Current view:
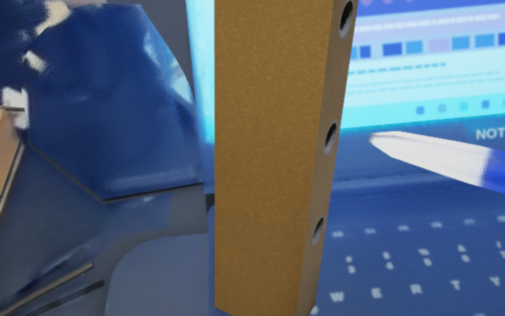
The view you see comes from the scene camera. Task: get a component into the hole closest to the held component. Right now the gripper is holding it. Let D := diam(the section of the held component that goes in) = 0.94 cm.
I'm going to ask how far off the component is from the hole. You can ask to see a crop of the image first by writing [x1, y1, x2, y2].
[295, 10, 505, 220]
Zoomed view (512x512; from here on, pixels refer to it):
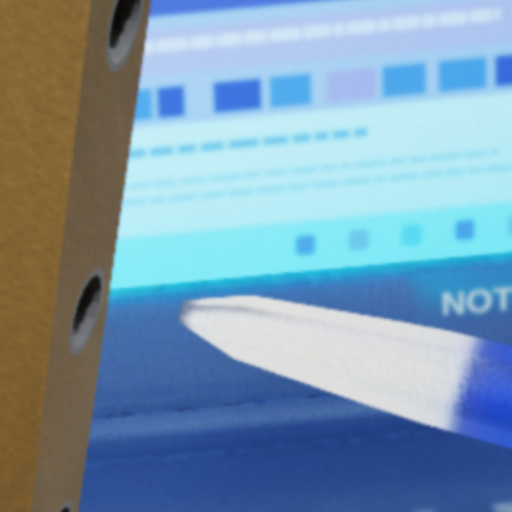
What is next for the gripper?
Swing the component's back end 2° away from the camera, pivoting on its leading end. Move the component 3.5 mm down in the image and 3.9 mm away from the camera. Then slide it straight in.
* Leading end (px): (182, 311)
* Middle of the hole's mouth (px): (86, 311)
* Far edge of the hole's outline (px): (96, 313)
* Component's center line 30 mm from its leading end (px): (418, 372)
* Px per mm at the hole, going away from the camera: 1.9
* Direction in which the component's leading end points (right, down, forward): [-0.87, -0.27, 0.42]
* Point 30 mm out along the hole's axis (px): (302, 373)
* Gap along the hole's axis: 13.5 mm
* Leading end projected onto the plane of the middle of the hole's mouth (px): (86, 284)
